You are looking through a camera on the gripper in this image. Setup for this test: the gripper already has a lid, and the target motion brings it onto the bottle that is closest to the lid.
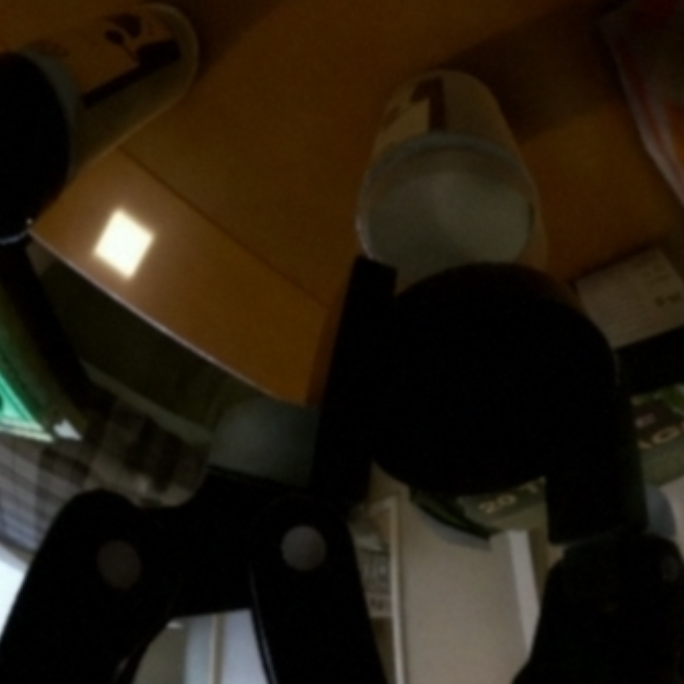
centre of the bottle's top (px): (449, 226)
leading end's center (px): (479, 372)
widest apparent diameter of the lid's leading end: 242 px
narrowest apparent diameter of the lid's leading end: 186 px
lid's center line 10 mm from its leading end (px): (491, 409)
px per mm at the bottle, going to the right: 4.4
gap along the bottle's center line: 35.0 mm
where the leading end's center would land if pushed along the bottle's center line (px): (465, 261)
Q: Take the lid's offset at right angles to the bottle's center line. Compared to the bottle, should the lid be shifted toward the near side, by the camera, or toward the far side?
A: Toward the near side, 10.4 mm.
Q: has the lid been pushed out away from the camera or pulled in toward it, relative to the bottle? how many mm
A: pushed out away from the camera, 10.4 mm
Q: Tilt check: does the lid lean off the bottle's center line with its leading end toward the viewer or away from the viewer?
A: away
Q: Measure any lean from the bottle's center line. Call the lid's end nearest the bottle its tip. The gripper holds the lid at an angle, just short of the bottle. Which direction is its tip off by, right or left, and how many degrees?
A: Left, 7 degrees
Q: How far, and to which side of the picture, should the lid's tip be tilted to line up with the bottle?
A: 7° to the right
